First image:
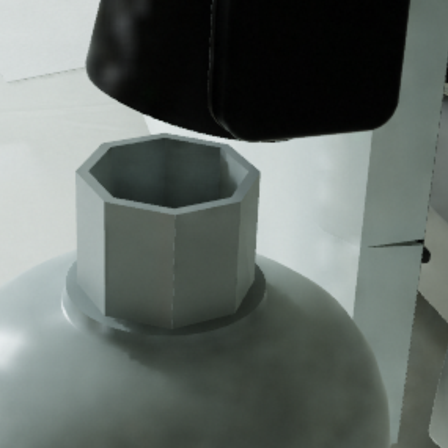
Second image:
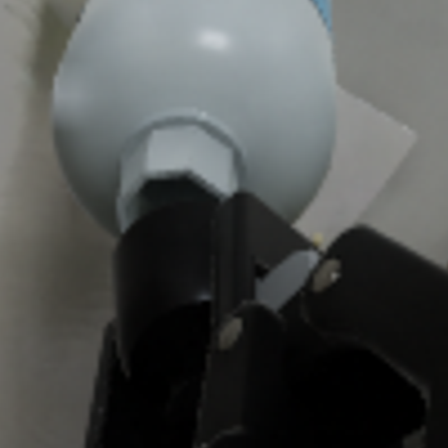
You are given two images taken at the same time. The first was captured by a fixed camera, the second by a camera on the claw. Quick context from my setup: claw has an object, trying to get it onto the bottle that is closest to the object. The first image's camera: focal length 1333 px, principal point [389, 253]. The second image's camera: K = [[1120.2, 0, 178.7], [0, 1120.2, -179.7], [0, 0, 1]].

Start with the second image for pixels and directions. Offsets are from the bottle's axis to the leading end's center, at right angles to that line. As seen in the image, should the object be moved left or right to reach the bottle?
Left
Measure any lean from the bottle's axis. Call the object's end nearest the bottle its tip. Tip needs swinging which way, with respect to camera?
Away from the camera.
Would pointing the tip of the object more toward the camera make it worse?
Yes
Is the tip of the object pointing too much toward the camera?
Yes
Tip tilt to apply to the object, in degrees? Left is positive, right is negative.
-14°
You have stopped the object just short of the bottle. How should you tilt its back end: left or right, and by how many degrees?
Left, 14°
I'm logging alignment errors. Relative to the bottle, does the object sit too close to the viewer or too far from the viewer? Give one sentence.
It sits too far from the viewer.
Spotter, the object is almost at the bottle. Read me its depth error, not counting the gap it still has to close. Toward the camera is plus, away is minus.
-1.3 mm
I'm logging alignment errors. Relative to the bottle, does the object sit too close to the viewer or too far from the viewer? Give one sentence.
It sits too far from the viewer.
